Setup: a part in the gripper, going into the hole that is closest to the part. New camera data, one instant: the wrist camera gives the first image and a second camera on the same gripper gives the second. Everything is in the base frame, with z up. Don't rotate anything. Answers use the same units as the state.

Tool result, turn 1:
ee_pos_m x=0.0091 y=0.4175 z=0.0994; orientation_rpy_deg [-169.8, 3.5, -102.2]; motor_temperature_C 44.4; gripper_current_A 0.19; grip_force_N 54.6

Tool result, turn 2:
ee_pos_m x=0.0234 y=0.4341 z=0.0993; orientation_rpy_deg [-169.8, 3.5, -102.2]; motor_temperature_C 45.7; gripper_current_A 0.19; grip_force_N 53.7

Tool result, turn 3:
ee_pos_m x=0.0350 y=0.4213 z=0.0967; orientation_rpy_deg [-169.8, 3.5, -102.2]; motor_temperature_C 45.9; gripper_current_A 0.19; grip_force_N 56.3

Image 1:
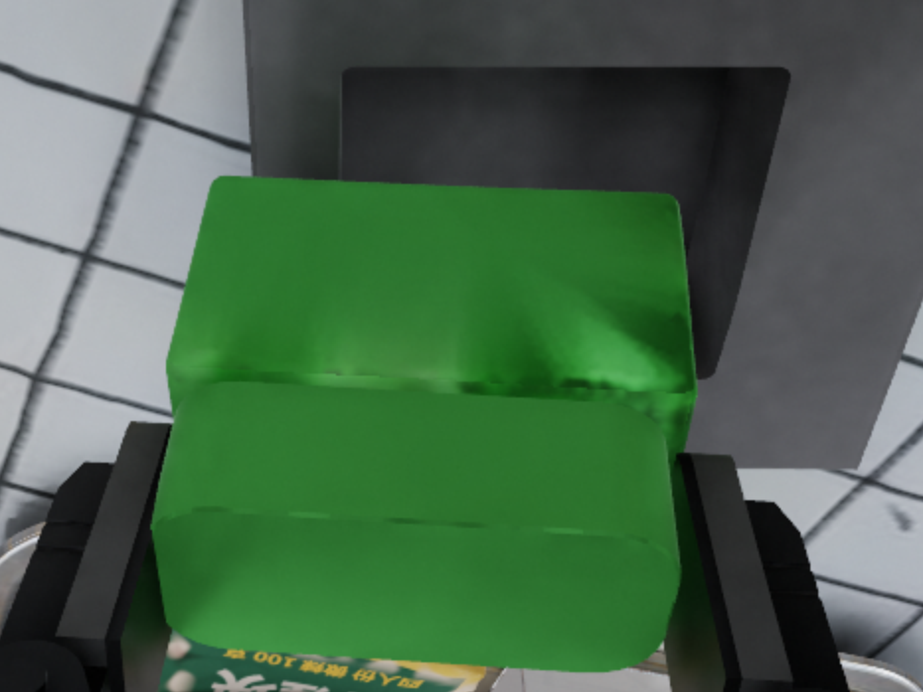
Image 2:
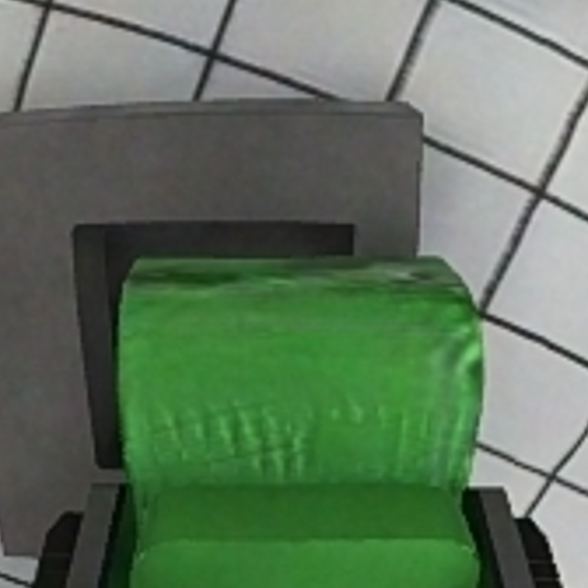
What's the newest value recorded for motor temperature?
45.9 C
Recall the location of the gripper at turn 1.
x=0.0091 y=0.4175 z=0.0994
